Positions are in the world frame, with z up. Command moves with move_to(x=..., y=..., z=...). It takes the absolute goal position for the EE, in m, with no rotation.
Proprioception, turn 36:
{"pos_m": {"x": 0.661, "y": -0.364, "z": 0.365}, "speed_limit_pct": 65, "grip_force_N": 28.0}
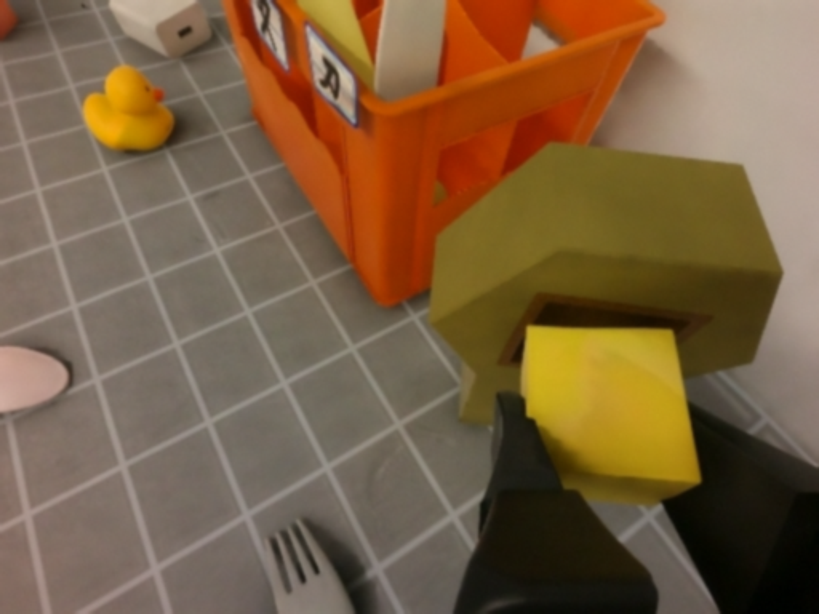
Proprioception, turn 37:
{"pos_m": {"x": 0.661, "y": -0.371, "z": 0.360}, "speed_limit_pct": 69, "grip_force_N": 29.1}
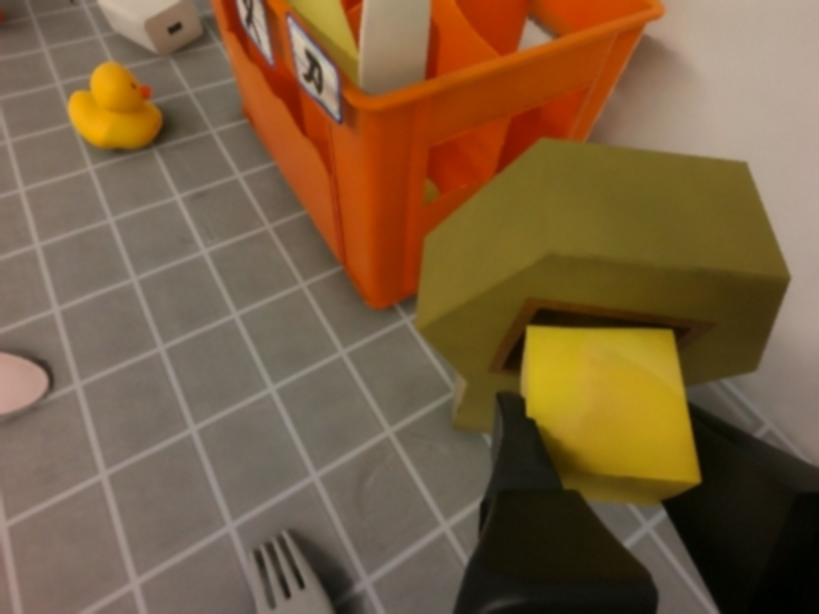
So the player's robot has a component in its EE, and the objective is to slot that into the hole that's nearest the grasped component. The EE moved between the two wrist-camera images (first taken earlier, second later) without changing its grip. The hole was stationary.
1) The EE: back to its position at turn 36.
move_to(x=0.661, y=-0.364, z=0.365)
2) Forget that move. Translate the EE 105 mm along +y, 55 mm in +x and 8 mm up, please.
move_to(x=0.716, y=-0.266, z=0.368)
